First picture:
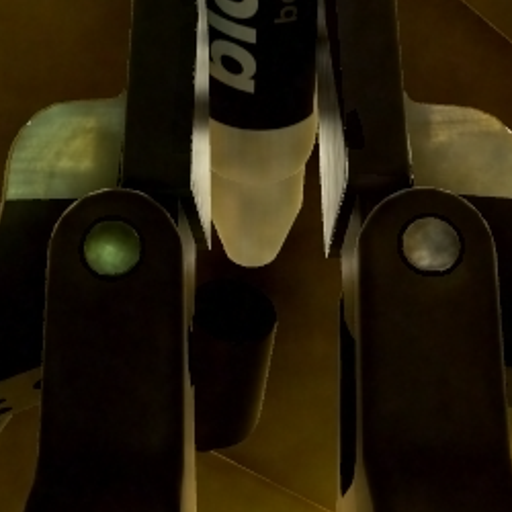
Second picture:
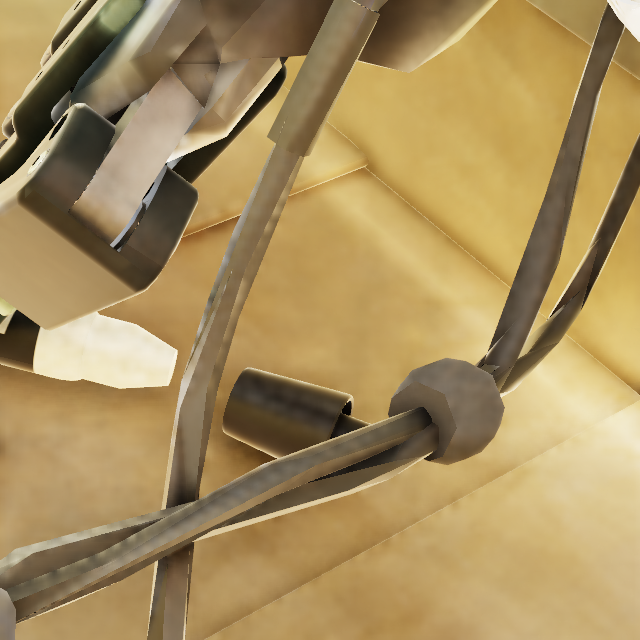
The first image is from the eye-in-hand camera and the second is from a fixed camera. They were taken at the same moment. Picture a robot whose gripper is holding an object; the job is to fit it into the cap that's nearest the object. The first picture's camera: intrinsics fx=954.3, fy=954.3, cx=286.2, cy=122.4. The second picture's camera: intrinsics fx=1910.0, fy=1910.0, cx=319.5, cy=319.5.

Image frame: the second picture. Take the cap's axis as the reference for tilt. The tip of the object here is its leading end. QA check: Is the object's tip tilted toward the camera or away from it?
The tip is tilted 9° away from the camera.
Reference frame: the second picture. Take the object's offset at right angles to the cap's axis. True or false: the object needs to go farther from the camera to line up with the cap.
True
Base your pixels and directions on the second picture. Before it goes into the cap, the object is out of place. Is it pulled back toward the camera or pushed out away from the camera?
Pulled back
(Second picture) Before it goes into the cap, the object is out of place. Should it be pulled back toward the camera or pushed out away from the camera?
Pushed out
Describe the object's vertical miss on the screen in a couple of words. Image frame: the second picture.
Too far up
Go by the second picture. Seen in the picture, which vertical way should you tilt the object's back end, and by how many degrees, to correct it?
Up, 6°
